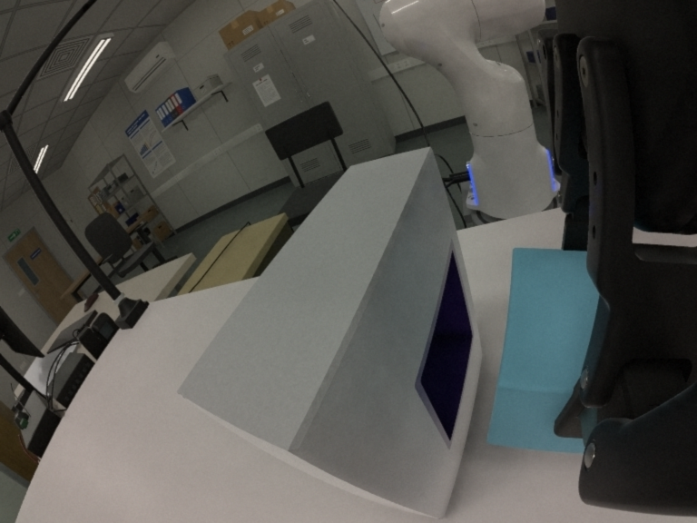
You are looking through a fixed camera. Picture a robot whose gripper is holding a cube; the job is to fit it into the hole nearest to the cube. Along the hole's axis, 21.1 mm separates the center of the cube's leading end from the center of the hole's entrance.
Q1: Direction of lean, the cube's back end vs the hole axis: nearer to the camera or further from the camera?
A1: further
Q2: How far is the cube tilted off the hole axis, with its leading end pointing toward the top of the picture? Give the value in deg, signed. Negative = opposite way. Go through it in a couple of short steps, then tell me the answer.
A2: Leading end at [503, 352]
30 mm back along its center line: [573, 358]
If it were straight, that would be at [575, 350]
The difference has a component of 7.6 px toward the bottom of the picture
At about 2.55 px/mm, that's 7.6 / 2.55 = 3.0 mm
Its back end leans asin(3.0 / 30) = 6° that way, so its leading end points toward the top of the picture
Answer: +6
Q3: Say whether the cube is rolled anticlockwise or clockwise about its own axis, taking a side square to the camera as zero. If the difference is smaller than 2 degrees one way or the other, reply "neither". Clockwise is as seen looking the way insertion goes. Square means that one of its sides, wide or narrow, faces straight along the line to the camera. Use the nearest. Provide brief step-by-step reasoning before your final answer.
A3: Across its leading end, its midline runs from [490, 421] to [510, 297]
Square to the camera, that would run from [490, 424] to [511, 279]
So it's rolled about 32° clockwise
Answer: clockwise
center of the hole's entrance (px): [454, 351]
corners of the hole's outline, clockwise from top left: [452, 248], [472, 335], [450, 442], [419, 381]
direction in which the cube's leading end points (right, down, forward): [-0.85, -0.04, 0.52]
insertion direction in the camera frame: [-0.84, 0.07, 0.55]
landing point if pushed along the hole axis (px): [454, 351]
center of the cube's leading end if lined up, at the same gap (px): [503, 352]
